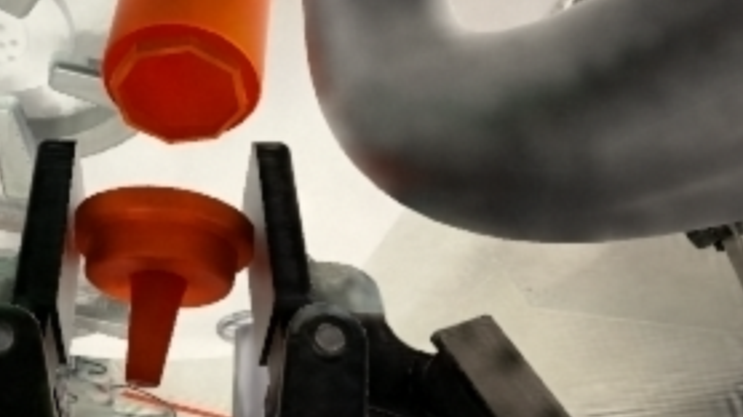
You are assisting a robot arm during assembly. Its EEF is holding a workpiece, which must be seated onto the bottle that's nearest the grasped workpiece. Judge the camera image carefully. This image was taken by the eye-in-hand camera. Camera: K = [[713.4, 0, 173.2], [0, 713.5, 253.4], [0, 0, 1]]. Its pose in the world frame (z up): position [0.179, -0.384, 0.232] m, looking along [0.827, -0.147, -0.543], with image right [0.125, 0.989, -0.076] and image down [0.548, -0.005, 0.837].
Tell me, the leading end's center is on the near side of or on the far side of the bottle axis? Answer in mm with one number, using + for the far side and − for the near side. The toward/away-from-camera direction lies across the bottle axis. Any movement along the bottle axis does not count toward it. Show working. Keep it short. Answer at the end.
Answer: Leading end at (164, 226), bottle at (177, 99)
Gap along the axis ≈ 31.5 mm
Pushed straight on, it lands at (176, 108)
Its miss has a component of 8.9 px to the far side
Scale that way ≈ 3.35 px/mm
Offset = 8.9 / 3.35 = 2.7 mm
Answer: 2.7
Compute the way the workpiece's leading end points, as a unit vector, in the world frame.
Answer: [-0.16, 0.01, -0.99]
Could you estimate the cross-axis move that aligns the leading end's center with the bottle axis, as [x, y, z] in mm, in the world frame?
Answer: [-2.6, 0.6, 0.0]
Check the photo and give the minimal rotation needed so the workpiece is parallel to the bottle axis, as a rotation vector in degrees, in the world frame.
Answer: [-1, -9, 0]
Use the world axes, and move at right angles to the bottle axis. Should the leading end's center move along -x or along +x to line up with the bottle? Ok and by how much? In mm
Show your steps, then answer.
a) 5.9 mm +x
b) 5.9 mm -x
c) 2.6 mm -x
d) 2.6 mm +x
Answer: Move right ≈ 0.1 mm, along [0.19, 0.98, 0.00]
Move to the far side ≈ -2.7 mm, along [0.98, -0.19, 0.00]
x: 0.1 × 0.19 + -2.7 × 0.98 = -2.6 mm
Answer: c
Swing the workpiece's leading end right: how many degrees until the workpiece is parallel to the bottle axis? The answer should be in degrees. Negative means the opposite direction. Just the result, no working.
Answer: 1
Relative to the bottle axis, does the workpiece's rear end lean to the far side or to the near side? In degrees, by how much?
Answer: Far side, 9°
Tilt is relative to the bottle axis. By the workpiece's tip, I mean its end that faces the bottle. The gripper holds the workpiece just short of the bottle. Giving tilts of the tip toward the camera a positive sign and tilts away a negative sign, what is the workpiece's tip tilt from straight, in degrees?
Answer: +9°
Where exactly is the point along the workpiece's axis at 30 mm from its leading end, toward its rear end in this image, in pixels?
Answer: (152, 380)
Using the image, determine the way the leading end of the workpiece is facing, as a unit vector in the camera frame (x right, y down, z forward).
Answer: [0.07, -0.91, 0.40]
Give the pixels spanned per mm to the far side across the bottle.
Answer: 3.4
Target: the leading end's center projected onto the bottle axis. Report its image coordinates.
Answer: (165, 218)
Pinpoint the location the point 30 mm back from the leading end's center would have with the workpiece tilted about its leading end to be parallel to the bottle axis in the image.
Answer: (149, 371)
